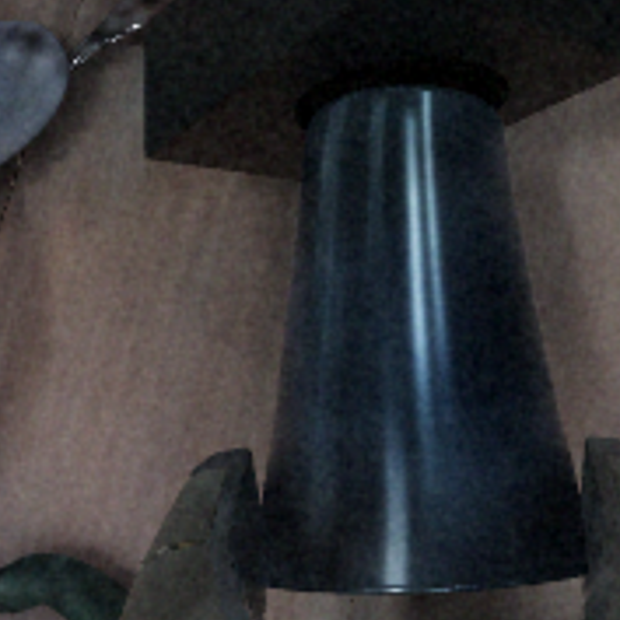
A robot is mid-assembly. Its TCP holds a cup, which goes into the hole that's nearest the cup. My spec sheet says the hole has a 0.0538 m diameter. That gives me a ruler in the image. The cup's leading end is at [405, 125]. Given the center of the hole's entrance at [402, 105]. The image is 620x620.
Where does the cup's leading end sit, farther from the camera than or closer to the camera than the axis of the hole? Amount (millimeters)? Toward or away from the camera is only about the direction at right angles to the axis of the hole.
Can't tell exactly from this view: somewhere between 8.0 mm closer and 2.0 mm farther. I'd look again from closer, or from another side.
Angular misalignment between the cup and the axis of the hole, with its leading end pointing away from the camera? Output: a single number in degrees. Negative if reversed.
4
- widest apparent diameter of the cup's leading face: 191 px
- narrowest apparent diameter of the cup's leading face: 82 px
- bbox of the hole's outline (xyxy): [293, 57, 509, 144]
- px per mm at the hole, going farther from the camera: 1.6
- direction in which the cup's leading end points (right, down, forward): [-0.05, -0.95, 0.32]
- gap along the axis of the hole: 5.3 mm
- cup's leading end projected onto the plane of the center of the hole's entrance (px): [402, 105]
